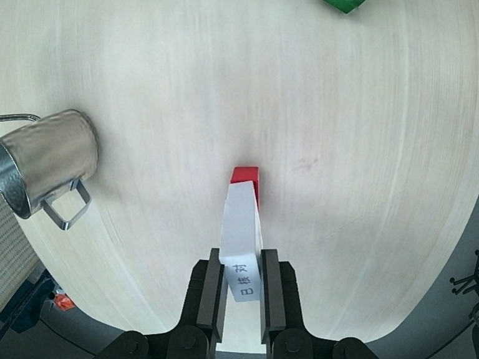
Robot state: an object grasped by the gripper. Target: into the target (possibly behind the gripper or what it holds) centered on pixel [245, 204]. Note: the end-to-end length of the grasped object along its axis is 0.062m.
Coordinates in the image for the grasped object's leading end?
[245, 205]
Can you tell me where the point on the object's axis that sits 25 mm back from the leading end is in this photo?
[245, 229]
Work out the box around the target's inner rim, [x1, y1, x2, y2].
[231, 180, 257, 225]
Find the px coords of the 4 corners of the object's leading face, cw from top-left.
[228, 184], [252, 180], [260, 224], [239, 227]
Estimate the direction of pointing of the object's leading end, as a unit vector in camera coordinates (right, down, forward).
[0.03, -0.43, 0.90]
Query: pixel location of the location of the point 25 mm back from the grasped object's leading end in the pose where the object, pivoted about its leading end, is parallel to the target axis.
[242, 229]
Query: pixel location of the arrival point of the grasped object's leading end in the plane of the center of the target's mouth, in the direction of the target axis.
[245, 204]
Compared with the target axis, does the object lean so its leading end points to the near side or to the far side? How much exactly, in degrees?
far side, 1 deg
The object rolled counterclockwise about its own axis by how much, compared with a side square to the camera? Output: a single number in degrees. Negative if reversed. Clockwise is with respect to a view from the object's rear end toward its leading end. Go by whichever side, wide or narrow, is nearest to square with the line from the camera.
+11
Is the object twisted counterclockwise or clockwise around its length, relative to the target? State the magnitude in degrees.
counterclockwise, 8 deg
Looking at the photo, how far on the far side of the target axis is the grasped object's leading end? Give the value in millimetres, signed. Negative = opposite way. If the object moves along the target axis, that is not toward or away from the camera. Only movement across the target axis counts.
0
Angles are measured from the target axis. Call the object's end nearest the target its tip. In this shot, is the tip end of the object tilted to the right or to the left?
It's tilted to the left.
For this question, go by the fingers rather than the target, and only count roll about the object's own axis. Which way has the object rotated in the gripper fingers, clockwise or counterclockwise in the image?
Counterclockwise
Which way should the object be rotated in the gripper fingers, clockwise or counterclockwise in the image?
Clockwise
